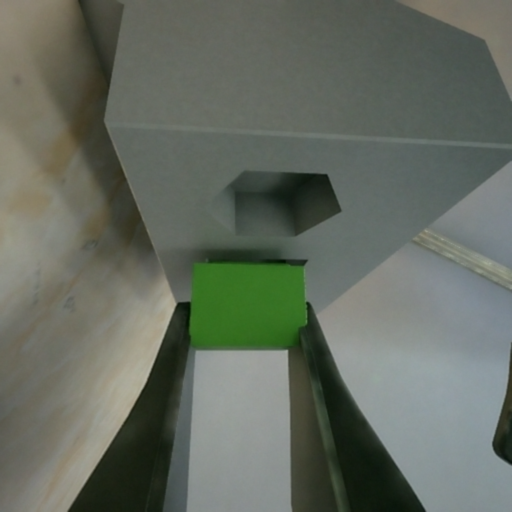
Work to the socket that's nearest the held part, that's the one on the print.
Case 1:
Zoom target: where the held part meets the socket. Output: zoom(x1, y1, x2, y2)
zoom(110, 110, 380, 380)
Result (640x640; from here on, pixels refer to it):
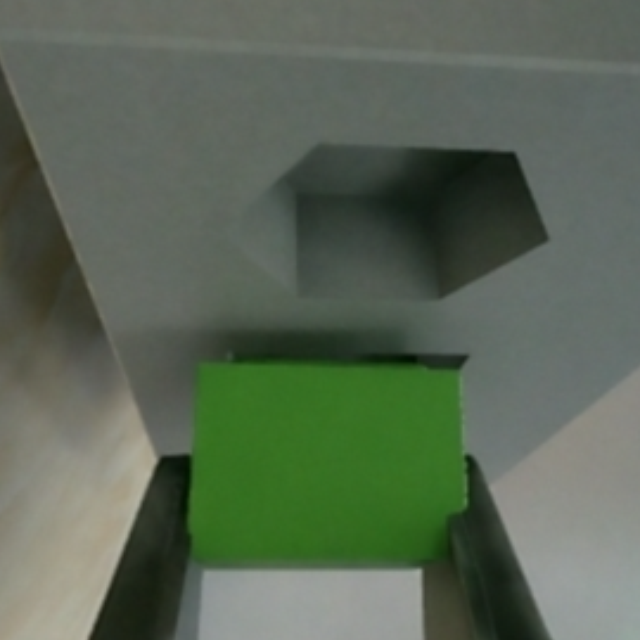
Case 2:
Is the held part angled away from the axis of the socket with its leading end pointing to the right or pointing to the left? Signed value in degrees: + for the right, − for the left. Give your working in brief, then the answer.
Leading end at [319, 387]
20 mm back along its center line: [318, 535]
If it were straight, that would be at [323, 533]
The difference has a component of 5.0 px to the left
At about 7.72 px/mm, that's 5.0 / 7.72 = 0.6 mm
Its rear end leans asin(0.6 / 20) = 2° that way, so its leading end points to the right
Final answer: 2
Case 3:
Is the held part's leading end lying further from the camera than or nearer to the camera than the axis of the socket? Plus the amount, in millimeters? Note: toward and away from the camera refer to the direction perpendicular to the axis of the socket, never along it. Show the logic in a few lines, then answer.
Leading end at [319, 387], socket at [337, 393]
Gap along the axis ≈ 3.4 mm
Pushed straight in, it lands at [319, 364]
Its miss has a component of 30.2 px nearer to the camera
Scale that way ≈ 2.34 px/mm
Offset = 30.2 / 2.34 = 12.9 mm
Final answer: 12.9 mm nearer
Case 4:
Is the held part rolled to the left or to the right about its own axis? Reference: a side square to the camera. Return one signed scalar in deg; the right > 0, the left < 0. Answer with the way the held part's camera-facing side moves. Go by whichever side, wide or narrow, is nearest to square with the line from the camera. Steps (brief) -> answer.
Across its leading end, its midline runs from [223, 384] to [413, 389]
Square to the camera, that would run from [224, 386] to [414, 387]
So it's rolled about 5° to the right
Final answer: 5
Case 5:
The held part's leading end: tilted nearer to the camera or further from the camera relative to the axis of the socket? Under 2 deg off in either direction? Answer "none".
Nearer
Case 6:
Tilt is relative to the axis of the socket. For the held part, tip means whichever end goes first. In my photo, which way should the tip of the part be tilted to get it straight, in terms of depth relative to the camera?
Away from the camera
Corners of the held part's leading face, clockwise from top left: [221, 356], [434, 363], [396, 410], [225, 406]
